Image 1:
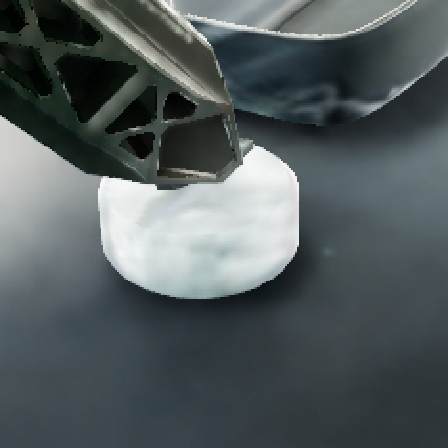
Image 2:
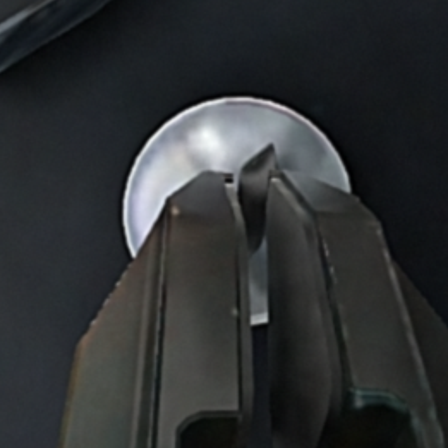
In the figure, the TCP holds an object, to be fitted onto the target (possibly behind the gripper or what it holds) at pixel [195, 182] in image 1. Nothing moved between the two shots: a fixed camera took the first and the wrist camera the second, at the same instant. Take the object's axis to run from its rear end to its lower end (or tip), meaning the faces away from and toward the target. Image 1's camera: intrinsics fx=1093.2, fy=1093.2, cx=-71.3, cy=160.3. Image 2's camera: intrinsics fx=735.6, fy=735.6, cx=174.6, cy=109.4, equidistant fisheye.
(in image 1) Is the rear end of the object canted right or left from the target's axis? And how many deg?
left, 15.1 deg

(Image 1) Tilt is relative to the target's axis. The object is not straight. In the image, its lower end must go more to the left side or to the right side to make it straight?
left

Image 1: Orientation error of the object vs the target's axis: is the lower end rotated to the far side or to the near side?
far side
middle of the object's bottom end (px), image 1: (204,166)
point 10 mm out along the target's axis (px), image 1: (193,136)
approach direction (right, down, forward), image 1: [0.17, 0.85, 0.50]
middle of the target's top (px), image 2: (237,209)
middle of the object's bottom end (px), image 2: (253,202)
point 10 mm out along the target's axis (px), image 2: (235,203)
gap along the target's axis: 4.6 mm
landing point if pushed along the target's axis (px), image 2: (253,205)
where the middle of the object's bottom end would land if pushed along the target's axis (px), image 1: (205,187)
